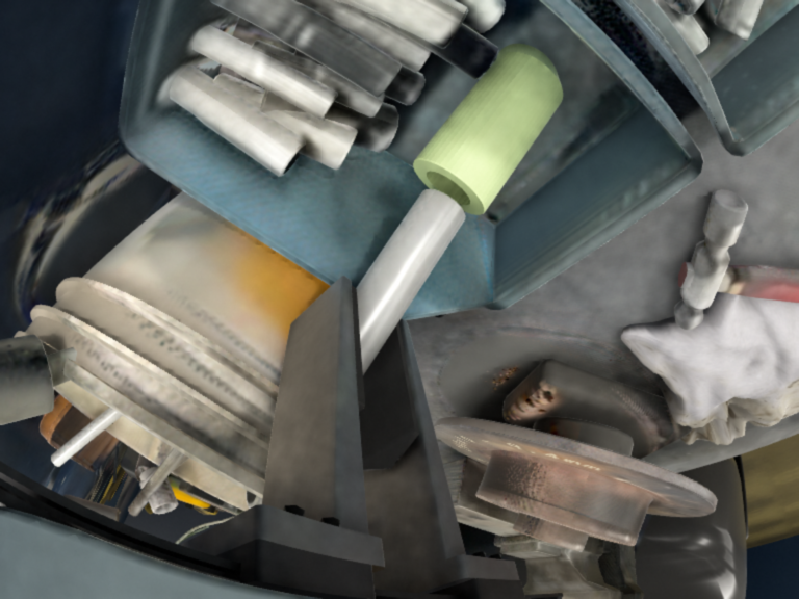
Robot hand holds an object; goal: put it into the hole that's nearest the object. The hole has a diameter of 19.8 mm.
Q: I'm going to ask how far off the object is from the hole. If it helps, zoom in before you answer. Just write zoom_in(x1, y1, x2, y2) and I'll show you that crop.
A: zoom_in(320, 140, 550, 370)
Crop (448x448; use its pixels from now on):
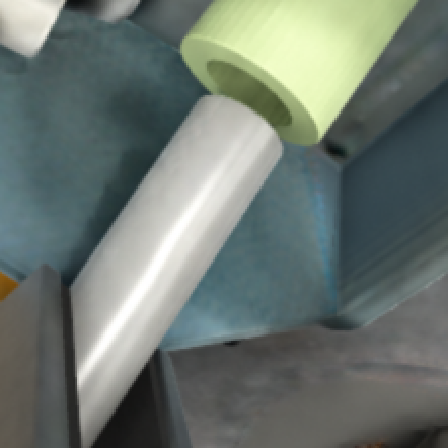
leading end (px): (242, 123)
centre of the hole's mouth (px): (248, 93)
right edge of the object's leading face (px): (283, 151)
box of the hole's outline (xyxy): [206, 59, 292, 126]
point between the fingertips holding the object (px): (56, 359)
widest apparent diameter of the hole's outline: 104 px
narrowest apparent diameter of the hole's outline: 32 px
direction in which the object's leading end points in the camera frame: [0.54, -0.83, 0.13]
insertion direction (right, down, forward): [0.58, -0.81, 0.03]
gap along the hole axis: 5.3 mm
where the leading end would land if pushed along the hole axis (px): (257, 103)
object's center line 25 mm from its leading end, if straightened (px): (166, 227)

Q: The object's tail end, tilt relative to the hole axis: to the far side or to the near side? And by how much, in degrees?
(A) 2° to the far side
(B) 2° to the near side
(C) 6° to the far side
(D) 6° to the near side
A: D

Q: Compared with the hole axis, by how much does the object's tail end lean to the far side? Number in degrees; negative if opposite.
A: -6

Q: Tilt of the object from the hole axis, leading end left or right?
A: left

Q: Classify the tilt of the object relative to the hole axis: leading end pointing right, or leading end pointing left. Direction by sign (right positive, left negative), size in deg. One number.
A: -2
